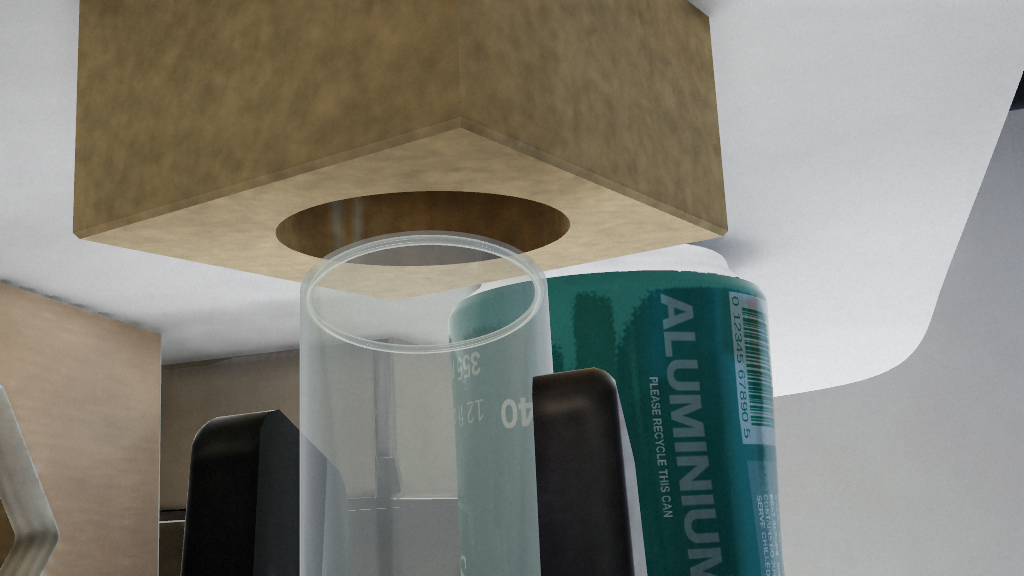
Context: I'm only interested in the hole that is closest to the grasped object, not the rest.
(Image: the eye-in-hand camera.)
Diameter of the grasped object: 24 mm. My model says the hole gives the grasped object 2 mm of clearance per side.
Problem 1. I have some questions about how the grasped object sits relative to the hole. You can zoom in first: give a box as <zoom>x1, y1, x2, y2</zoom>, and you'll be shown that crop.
<zoom>150, 56, 670, 576</zoom>
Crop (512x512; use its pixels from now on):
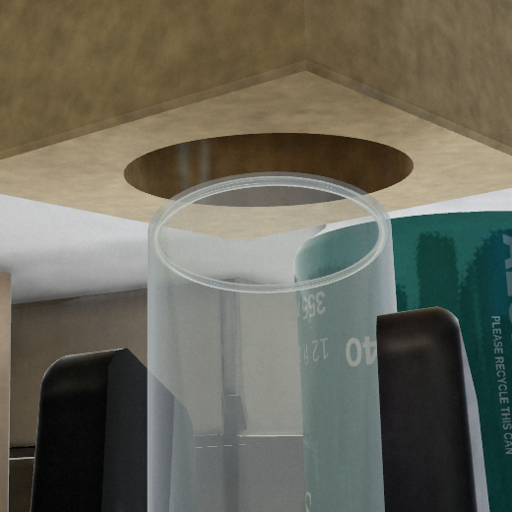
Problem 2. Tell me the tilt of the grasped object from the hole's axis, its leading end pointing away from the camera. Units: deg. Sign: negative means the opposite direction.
+16.9
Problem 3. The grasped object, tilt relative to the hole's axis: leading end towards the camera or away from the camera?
away
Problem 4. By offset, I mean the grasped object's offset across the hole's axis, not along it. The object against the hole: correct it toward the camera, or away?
toward the camera
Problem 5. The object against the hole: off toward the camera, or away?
away
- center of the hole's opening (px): (270, 174)
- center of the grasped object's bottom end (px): (270, 235)
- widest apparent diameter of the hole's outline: 290 px
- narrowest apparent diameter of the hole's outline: 73 px
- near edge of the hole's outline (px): (268, 133)
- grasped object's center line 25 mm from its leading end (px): (279, 483)
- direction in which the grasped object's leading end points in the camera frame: [-0.07, -0.88, 0.48]
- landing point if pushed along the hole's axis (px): (268, 182)
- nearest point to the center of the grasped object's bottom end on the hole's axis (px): (272, 228)
